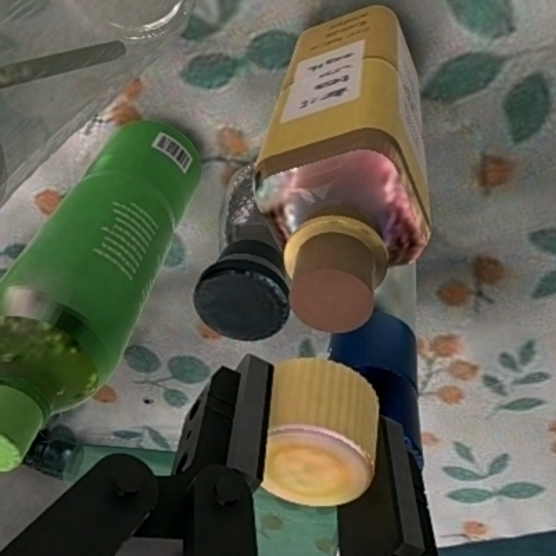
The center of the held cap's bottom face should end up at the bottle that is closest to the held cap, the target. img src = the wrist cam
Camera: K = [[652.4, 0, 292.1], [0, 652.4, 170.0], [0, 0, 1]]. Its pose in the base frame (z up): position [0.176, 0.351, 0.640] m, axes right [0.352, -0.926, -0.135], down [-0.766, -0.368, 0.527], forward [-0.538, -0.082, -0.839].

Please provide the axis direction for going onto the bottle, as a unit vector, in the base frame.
[0.00, 0.00, -1.00]

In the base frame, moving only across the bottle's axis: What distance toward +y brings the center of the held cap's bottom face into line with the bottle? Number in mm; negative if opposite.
-1.4

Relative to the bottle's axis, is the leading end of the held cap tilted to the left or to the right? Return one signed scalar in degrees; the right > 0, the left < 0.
+1

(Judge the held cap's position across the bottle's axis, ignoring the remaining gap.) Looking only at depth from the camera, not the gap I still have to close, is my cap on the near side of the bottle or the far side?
It's on the near side.

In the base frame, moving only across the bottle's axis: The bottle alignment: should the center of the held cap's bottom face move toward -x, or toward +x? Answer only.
-x

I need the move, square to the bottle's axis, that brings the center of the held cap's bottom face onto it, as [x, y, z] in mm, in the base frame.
[-3.0, -1.4, 0.0]

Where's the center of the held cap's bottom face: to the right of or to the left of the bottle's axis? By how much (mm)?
0.4 mm left

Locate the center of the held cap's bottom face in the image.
(317, 399)

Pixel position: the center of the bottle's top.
(330, 302)

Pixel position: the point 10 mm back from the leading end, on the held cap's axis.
(312, 433)

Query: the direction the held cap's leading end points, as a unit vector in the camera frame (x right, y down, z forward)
[0.16, -0.53, 0.83]

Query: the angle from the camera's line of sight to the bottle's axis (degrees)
44

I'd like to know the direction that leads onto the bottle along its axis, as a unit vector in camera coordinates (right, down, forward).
[0.14, -0.53, 0.84]

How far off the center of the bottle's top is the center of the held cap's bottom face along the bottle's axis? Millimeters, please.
38.6 mm

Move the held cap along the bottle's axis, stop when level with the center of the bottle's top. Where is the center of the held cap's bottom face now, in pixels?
(330, 294)

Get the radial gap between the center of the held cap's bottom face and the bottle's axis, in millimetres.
3.3
